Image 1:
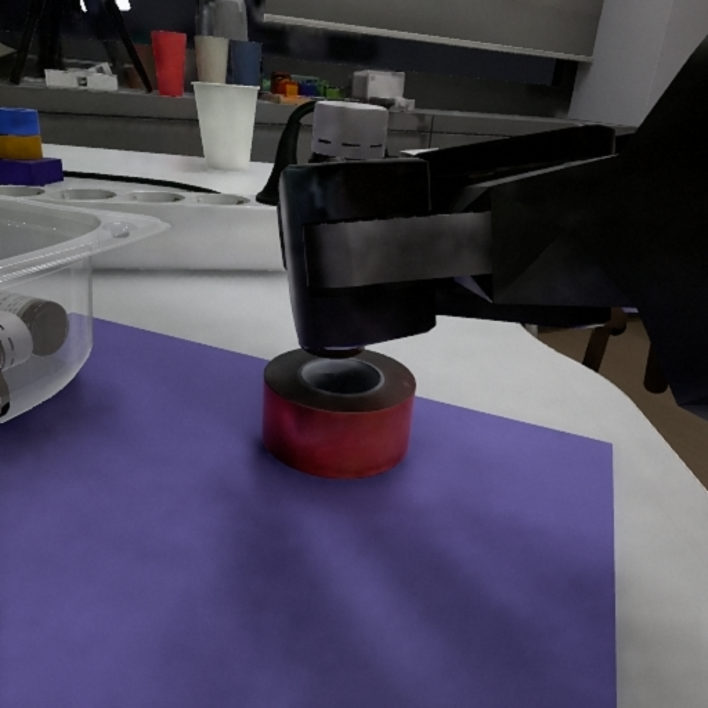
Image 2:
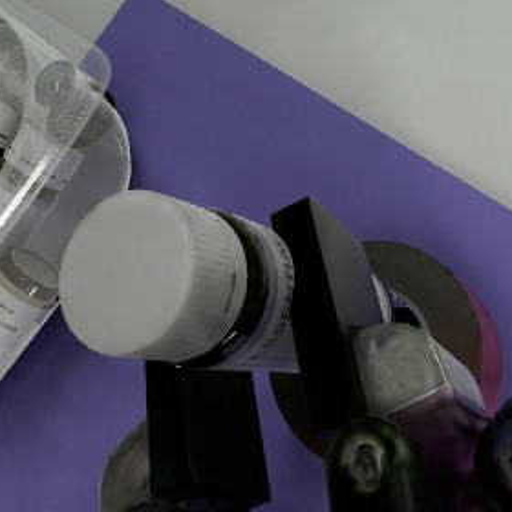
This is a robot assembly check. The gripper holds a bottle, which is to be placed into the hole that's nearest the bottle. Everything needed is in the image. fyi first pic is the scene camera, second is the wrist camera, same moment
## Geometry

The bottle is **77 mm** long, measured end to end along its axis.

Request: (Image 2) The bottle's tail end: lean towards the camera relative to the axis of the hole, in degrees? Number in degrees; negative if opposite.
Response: 1

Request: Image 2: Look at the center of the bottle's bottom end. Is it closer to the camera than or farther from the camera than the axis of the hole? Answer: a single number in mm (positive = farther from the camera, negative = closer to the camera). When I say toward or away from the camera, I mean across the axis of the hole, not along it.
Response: 4

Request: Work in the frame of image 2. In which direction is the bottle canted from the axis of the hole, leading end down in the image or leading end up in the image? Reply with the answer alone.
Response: Up

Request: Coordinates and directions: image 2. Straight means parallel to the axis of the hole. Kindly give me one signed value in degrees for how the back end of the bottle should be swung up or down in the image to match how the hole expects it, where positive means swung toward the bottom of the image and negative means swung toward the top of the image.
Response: -3°
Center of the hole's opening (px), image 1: [342, 374]
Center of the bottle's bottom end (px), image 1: [331, 345]
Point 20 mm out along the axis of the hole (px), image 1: [346, 319]
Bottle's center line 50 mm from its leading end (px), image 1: [344, 198]
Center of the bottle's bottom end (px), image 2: [346, 318]
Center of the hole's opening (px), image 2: [369, 352]
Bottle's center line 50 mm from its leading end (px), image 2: [229, 292]
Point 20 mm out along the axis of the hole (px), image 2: [336, 343]
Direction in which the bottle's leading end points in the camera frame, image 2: [0.40, 0.27, 0.88]
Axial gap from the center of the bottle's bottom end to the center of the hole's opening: 8 mm
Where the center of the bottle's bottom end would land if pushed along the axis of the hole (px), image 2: [359, 322]
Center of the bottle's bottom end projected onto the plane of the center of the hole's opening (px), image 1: [330, 367]

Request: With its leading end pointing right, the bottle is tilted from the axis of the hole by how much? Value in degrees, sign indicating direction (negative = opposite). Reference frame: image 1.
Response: -1

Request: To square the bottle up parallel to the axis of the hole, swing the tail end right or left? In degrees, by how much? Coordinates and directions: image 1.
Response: Left, 1°

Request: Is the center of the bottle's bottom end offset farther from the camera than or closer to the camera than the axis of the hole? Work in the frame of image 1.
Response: Farther

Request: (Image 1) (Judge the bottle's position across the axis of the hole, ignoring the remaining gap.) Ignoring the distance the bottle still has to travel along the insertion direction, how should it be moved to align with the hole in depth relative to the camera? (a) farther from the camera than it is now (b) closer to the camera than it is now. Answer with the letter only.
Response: b
